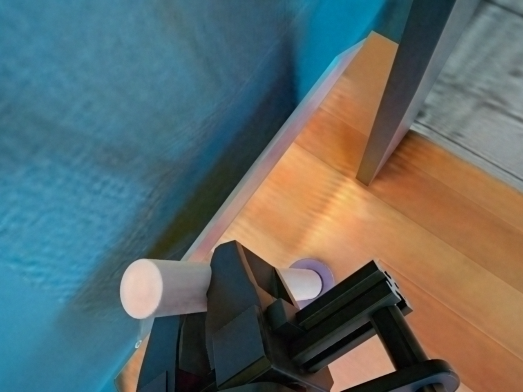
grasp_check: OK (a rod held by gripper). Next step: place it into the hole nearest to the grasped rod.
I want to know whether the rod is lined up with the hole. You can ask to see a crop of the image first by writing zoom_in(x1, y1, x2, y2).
zoom_in(260, 240, 360, 340)
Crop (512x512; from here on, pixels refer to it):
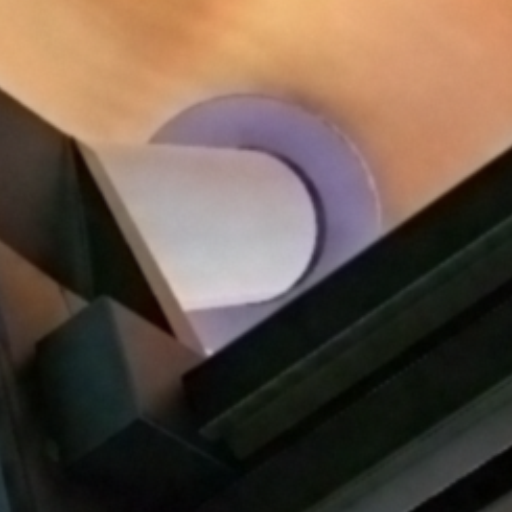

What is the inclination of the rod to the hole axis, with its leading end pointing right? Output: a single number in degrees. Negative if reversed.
18

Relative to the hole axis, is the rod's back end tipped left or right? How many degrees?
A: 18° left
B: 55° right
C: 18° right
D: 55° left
A

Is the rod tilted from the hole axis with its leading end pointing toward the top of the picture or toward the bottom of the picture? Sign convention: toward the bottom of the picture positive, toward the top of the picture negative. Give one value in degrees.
1
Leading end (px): [247, 225]
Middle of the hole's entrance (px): [247, 224]
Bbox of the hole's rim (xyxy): [170, 145, 325, 304]
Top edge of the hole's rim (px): [245, 145]
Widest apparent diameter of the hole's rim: 161 px
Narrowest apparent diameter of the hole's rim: 154 px
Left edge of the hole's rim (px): [169, 224]
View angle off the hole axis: 4°
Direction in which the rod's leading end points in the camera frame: [0.48, 0.19, 0.86]

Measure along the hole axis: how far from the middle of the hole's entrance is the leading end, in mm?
Hard to tell from nearly end-on: roughly 0 to 16 mm. A side view would settle it.
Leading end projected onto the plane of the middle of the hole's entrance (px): [250, 223]
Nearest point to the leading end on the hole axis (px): [244, 226]
